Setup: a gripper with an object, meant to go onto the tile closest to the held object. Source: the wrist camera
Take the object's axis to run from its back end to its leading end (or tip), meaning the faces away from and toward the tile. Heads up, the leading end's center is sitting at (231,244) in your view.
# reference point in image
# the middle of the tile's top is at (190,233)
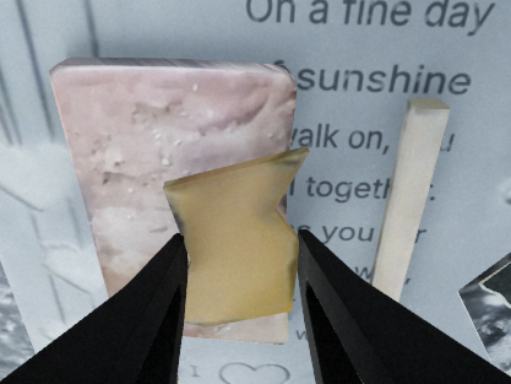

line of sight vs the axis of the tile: 44 degrees
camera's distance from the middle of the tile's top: 12.3 cm
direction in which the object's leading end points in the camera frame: [-0.04, -0.44, 0.90]
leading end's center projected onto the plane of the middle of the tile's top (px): (232,234)
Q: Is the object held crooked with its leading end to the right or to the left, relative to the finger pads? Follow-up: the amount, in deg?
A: Unclear from this view: somewhere between 16 degrees left and 14 degrees right. A closer look or another angle would help.
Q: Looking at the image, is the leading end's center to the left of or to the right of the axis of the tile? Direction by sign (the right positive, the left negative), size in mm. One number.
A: 13
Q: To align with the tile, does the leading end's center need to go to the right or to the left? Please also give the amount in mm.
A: 13 mm left
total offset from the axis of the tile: 14 mm
